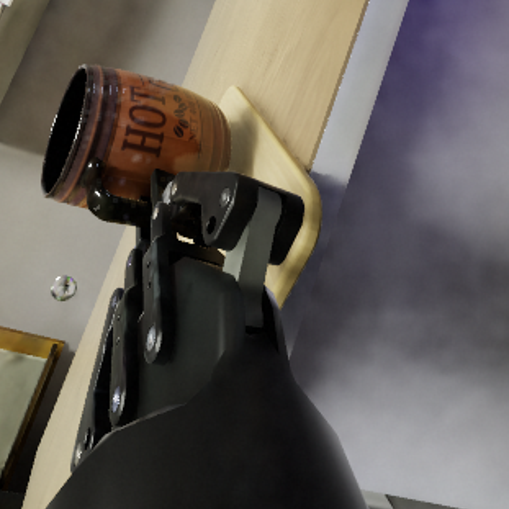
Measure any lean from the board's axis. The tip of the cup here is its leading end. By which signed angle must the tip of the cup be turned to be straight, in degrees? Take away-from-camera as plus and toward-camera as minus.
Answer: -20°

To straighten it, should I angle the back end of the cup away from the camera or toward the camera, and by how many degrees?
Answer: Away from the camera, 20 degrees

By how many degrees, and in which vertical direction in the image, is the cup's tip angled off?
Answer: 6° up

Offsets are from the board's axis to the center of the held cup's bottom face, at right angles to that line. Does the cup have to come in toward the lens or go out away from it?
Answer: out

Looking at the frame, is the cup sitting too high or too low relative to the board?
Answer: Too high

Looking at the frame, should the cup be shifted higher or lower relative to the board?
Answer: Lower
